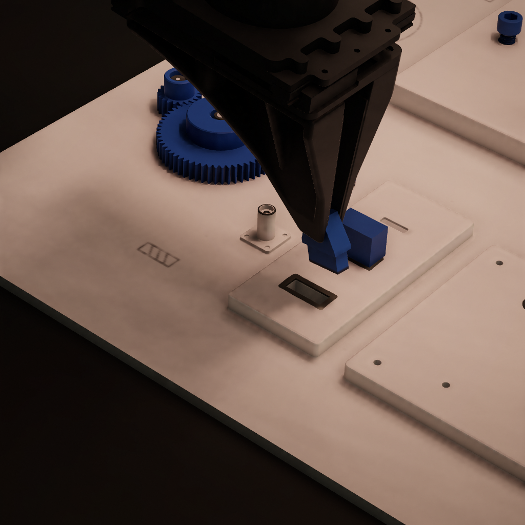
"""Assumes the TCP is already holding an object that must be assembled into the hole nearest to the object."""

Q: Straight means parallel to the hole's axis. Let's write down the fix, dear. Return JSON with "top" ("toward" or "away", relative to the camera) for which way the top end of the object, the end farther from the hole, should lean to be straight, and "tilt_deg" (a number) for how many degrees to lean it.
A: {"top": "toward", "tilt_deg": 7}
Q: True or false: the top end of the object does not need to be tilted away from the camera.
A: True
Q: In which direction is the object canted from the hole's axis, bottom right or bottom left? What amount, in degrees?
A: right, 10 deg
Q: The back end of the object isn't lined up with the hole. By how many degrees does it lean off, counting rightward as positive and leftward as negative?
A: -10°
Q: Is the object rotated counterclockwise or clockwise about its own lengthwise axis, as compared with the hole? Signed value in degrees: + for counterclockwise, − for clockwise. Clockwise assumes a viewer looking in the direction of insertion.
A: -9
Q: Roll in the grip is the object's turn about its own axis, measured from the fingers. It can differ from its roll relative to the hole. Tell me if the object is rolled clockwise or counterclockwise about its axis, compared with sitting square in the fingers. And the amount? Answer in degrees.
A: clockwise, 9 deg
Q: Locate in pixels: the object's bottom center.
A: (329,264)
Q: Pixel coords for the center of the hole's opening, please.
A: (307,291)
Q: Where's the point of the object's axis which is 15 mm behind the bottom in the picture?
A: (324,234)
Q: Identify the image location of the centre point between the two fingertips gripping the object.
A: (318,230)
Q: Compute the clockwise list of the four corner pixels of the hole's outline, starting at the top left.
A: (284,285), (295,277), (330,296), (319,304)
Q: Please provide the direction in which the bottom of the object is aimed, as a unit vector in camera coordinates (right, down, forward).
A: [0.14, 0.86, 0.50]
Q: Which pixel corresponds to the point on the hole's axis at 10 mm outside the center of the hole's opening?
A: (308,273)
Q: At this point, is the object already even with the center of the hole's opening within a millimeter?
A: no
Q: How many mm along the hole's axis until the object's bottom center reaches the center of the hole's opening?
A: 15.3 mm
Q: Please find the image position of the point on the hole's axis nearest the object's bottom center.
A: (309,263)
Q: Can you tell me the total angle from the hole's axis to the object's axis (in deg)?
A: 13 deg
